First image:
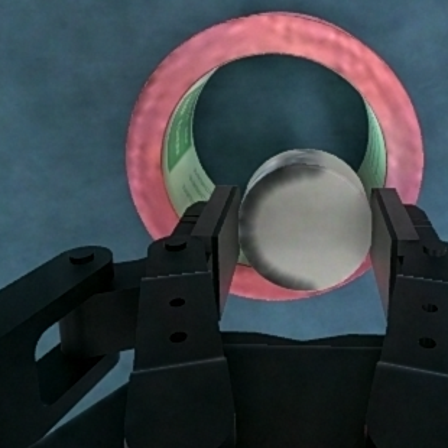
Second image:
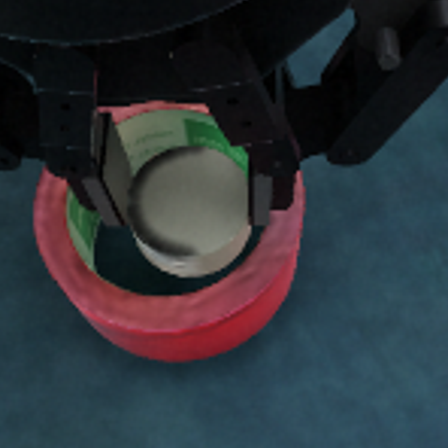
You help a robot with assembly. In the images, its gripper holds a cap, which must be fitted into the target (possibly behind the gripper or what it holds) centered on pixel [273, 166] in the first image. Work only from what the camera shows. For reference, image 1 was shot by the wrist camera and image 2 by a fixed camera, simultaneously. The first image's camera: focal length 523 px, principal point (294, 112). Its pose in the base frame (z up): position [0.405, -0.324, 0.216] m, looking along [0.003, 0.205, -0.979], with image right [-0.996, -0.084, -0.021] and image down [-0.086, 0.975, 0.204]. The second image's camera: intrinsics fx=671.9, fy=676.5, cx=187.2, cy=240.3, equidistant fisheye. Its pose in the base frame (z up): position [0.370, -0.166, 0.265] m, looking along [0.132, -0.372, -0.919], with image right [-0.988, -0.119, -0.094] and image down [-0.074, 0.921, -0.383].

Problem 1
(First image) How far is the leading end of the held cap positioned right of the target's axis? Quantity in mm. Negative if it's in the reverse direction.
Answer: 11.7

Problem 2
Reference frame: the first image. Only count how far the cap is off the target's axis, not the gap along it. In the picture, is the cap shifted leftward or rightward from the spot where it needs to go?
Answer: It's shifted rightward.

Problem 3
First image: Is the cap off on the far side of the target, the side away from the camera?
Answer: Yes

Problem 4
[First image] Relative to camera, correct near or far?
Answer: Near
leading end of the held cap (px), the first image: (305, 207)
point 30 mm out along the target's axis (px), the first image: (267, 198)
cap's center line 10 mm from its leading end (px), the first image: (305, 219)
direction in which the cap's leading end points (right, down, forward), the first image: [0.02, -0.19, 0.98]
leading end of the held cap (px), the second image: (192, 222)
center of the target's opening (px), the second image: (165, 195)
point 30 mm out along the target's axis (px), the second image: (154, 154)
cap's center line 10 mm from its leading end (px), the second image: (189, 209)
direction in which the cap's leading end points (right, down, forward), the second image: [0.10, 0.40, 0.91]
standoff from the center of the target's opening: 4.9 mm
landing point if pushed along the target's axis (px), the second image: (193, 227)
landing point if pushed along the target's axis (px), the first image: (305, 202)

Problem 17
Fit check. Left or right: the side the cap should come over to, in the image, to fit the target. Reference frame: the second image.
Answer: Left

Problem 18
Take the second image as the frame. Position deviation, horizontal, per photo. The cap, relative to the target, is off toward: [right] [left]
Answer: Right
